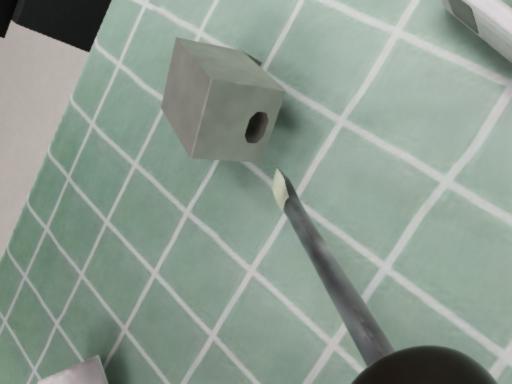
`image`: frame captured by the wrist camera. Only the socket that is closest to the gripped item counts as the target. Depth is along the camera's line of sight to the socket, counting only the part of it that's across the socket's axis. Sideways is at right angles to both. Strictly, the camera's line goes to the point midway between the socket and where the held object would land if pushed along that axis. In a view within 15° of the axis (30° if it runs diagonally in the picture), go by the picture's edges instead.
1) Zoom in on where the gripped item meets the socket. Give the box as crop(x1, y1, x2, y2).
crop(160, 50, 370, 260)
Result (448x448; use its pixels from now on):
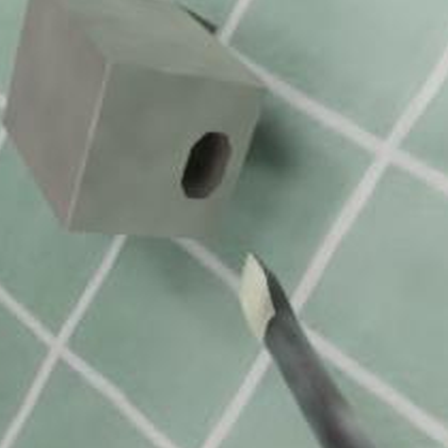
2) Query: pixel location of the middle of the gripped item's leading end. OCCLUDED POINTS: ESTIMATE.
(245, 272)
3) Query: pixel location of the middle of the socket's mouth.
(206, 166)
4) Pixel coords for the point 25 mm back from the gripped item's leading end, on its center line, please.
(279, 330)
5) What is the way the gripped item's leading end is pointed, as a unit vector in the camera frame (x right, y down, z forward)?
[-0.16, -0.36, 0.92]
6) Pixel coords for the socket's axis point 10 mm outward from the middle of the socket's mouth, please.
(229, 193)
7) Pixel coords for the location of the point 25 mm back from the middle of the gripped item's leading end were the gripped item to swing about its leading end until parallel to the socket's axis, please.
(317, 363)
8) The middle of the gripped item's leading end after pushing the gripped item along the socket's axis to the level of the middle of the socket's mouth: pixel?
(196, 211)
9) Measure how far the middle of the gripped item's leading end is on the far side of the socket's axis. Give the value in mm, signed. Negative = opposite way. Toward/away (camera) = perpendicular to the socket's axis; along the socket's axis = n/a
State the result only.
+6.5
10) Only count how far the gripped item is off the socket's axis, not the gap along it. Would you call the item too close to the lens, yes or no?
No
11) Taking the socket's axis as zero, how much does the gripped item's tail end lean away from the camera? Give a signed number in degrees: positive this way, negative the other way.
-21
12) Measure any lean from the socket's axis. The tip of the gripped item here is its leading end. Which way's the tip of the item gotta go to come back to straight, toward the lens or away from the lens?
Toward
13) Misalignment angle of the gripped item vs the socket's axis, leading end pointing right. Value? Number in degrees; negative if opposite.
+2
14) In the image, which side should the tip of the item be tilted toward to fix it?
Left
